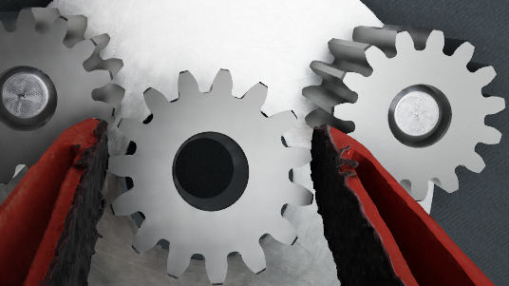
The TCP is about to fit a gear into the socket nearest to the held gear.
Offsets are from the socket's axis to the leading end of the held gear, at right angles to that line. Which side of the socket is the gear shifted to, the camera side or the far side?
The camera side, 9.6 mm.
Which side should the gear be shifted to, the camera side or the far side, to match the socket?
The far side, 9.6 mm.
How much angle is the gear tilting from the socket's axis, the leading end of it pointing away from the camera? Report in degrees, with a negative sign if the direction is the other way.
18
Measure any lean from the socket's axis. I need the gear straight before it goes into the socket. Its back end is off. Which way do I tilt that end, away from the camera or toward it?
Away from the camera.
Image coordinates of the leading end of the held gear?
(204, 167)
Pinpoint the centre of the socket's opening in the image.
(207, 177)
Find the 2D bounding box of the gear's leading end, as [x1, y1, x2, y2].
[121, 86, 286, 256]
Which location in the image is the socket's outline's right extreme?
(291, 159)
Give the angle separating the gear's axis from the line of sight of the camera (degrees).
3 degrees
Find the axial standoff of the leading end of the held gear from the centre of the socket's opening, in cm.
1.77 cm
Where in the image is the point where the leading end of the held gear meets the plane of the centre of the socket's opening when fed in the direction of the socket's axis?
(199, 146)
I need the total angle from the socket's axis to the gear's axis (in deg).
18 degrees
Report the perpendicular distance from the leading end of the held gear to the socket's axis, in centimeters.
0.96 cm
